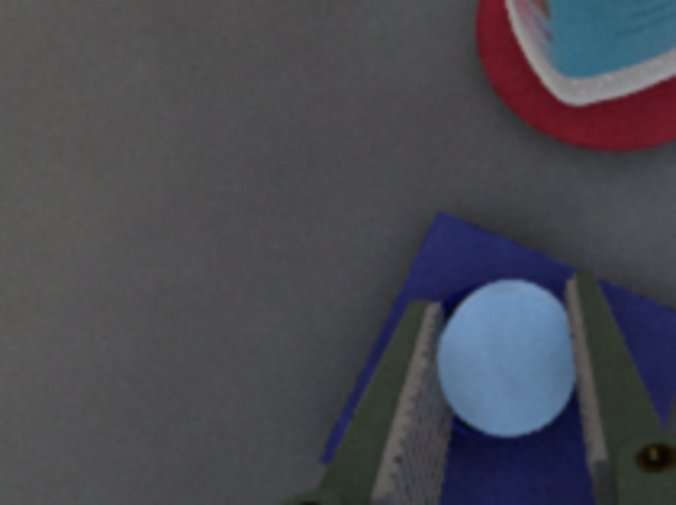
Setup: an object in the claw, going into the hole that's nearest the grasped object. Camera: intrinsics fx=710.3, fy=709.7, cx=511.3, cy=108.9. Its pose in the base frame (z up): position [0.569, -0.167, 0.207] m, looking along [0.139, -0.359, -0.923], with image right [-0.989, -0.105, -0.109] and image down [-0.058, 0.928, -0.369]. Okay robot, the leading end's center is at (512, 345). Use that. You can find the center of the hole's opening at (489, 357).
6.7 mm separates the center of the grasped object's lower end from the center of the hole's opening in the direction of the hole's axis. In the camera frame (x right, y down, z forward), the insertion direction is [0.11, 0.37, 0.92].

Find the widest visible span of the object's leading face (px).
134 px
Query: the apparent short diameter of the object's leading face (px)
128 px
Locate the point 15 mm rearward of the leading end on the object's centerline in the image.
(507, 360)
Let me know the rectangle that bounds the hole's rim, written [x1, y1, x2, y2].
[417, 283, 562, 437]
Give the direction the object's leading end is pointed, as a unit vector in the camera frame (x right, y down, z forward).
[0.07, 0.12, 0.99]
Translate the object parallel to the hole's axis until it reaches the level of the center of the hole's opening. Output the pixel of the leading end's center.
(514, 347)
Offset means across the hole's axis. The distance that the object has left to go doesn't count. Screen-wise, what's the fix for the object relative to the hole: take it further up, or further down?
Take it further down on the screen.
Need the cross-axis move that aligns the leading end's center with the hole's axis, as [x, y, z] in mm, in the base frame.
[6.1, 3.1, 0.0]
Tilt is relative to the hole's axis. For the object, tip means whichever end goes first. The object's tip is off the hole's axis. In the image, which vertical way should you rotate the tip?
Down
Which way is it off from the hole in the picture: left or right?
Right
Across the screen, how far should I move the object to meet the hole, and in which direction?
6.4 mm to the left
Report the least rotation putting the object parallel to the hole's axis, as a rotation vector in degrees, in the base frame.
[15, 4, 0]
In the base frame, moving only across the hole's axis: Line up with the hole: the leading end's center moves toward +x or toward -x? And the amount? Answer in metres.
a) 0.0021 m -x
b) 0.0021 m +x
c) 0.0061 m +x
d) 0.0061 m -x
c
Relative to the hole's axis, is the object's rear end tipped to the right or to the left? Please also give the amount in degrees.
right, 2°
